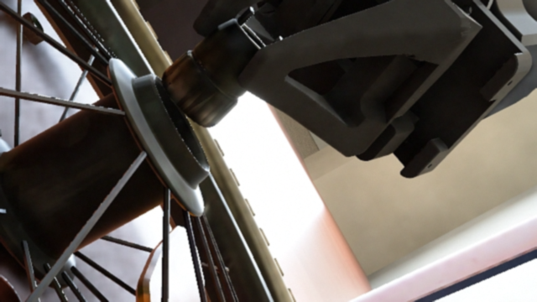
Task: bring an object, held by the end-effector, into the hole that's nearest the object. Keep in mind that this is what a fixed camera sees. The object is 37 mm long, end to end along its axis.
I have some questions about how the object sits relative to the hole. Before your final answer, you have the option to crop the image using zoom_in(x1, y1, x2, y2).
zoom_in(50, 0, 330, 280)
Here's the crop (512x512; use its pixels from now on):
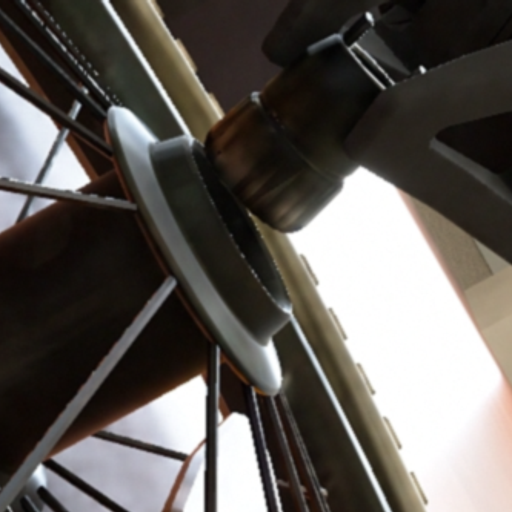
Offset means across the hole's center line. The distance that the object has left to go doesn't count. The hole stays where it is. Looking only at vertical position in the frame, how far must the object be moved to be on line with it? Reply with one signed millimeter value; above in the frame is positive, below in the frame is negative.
-5.2 mm
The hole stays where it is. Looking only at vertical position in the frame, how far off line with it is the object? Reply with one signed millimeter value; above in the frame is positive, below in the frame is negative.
+5.2 mm
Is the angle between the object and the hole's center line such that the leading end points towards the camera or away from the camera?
away
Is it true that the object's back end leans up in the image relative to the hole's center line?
yes
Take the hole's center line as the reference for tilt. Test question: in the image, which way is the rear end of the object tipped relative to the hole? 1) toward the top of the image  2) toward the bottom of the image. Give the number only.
1
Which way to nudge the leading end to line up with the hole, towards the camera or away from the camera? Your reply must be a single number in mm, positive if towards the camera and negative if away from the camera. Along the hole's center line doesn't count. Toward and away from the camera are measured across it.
-5.8
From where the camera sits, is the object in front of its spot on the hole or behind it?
in front
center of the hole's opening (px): [241, 225]
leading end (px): [246, 189]
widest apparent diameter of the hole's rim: 190 px
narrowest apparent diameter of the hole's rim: 25 px
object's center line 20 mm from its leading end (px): [327, 112]
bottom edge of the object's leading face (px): [290, 237]
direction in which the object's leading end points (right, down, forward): [-0.72, 0.66, 0.21]
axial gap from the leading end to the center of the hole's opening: 4.8 mm
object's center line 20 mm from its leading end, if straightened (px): [345, 134]
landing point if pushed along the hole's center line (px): [222, 202]
